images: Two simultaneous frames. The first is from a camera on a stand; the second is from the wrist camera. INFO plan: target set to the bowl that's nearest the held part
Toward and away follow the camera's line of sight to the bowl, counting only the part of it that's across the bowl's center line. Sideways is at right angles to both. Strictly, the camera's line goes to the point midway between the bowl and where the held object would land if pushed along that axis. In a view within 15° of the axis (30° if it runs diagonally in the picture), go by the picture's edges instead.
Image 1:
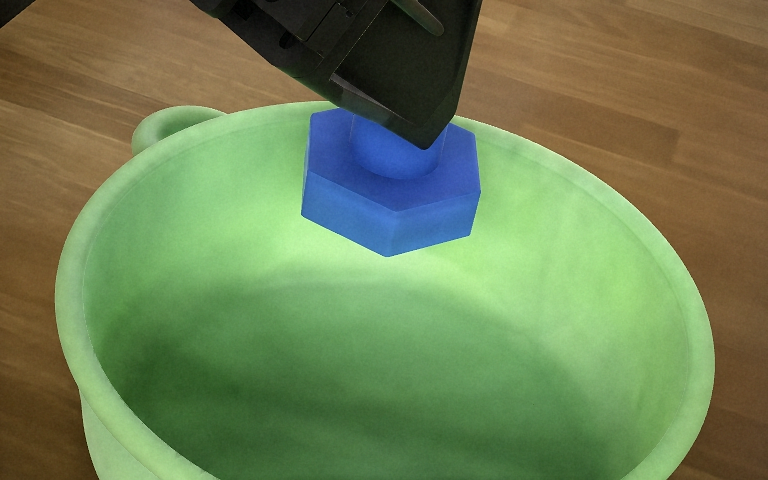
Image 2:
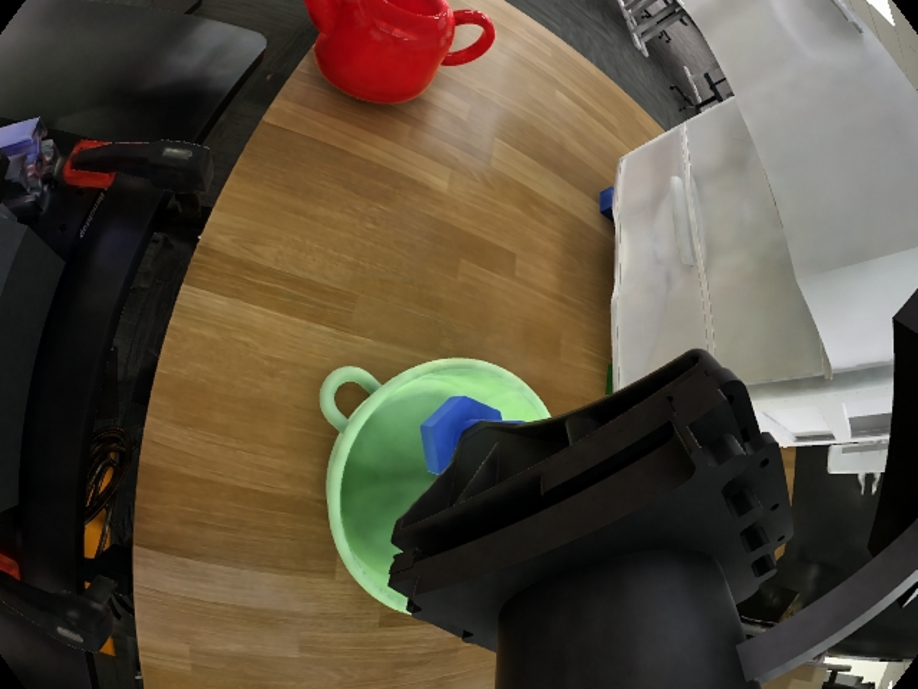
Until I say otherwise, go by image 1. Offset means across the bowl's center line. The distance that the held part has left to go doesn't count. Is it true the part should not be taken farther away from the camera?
Yes
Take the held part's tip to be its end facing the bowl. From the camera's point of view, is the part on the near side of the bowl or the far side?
The far side.
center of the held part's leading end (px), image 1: [385, 196]
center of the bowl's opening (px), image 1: [390, 283]
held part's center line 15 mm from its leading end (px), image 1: [394, 149]
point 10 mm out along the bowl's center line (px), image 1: [396, 251]
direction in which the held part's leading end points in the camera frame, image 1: [-0.15, 0.76, 0.63]
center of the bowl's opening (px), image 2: [467, 495]
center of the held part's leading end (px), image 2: [457, 440]
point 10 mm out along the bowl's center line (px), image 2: [477, 499]
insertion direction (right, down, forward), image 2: [-0.51, 0.15, 0.85]
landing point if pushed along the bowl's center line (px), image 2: [457, 440]
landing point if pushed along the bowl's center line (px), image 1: [385, 198]
